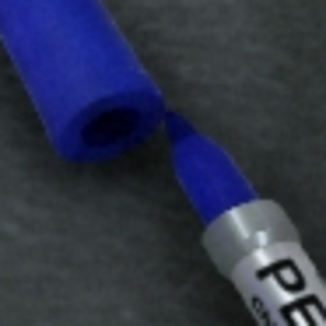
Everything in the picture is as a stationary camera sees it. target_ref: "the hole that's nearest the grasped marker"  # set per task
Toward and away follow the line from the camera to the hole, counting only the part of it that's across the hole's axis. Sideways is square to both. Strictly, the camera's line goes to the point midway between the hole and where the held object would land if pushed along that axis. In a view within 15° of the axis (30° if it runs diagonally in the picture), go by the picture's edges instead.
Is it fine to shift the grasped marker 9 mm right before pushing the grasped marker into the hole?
Not yet. That move goes the wrong way. Shift the grasped marker 9 mm left. Then push it straight in.
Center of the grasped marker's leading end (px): (168, 113)
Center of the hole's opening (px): (110, 127)
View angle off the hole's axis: 58°
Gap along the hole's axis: 3 mm
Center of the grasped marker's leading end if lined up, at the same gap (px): (117, 139)
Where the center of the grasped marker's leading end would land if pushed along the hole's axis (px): (160, 101)
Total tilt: 2°
